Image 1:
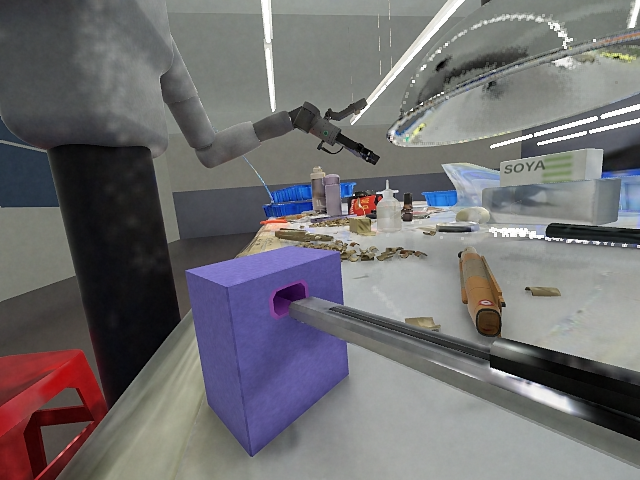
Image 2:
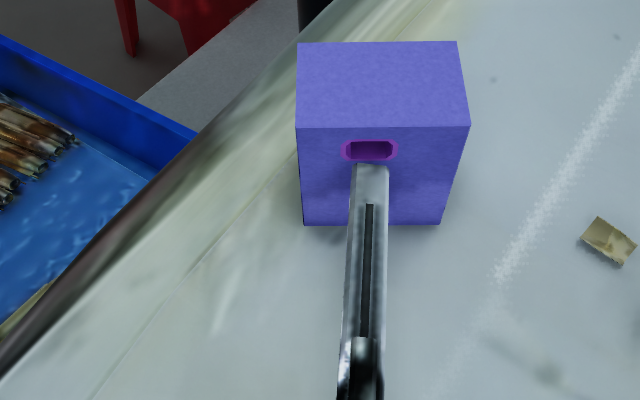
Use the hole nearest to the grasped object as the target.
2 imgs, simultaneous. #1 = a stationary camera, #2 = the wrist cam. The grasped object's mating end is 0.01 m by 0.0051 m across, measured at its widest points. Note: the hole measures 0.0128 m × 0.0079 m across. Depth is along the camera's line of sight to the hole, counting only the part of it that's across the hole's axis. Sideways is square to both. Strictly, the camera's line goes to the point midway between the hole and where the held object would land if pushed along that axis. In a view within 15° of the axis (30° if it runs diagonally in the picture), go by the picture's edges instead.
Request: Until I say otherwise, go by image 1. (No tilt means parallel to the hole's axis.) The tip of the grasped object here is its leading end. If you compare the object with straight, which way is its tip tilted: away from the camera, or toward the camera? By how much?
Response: Away from the camera, 5.9 degrees
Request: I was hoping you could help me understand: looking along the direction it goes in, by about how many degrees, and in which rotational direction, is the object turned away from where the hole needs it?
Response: 4.7° clockwise
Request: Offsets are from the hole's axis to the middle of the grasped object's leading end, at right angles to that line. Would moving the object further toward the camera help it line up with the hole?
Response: Yes
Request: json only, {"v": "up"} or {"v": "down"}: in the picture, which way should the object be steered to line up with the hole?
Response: {"v": "up"}
